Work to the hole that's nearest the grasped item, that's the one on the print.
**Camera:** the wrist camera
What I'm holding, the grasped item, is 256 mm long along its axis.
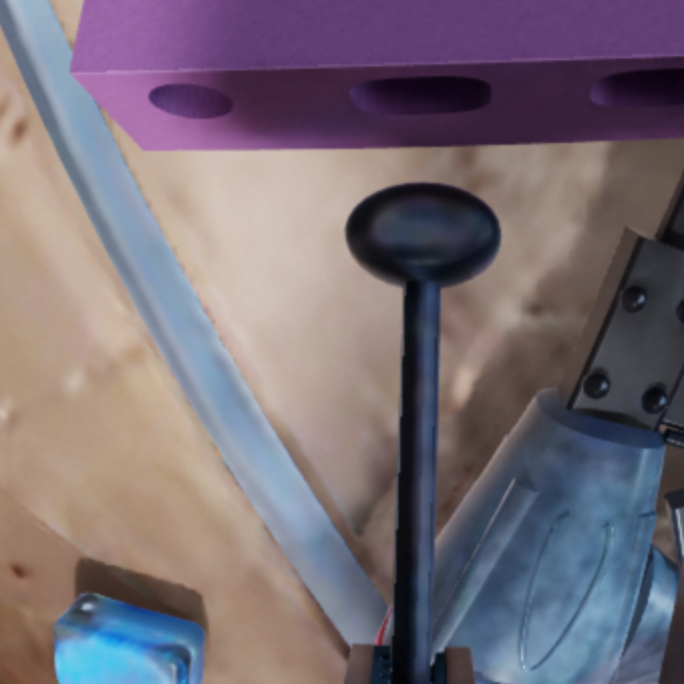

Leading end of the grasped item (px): [423, 189]
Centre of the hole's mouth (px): [421, 96]
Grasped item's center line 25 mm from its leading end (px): [421, 282]
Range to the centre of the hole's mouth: 24.3 cm
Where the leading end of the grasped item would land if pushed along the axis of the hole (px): [423, 77]

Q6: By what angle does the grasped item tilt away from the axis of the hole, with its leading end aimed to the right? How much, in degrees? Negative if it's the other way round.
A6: 1

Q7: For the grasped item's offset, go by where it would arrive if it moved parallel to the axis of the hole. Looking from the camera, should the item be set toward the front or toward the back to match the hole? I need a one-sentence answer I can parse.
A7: It should be set toward the back.

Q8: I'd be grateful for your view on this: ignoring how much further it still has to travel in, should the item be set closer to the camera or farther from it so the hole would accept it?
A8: farther

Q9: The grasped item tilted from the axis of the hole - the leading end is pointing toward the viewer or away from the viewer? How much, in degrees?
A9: 4 deg away

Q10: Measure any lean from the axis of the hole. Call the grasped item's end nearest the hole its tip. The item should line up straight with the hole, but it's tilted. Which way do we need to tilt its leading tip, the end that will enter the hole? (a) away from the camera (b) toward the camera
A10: b
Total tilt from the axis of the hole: 4 deg
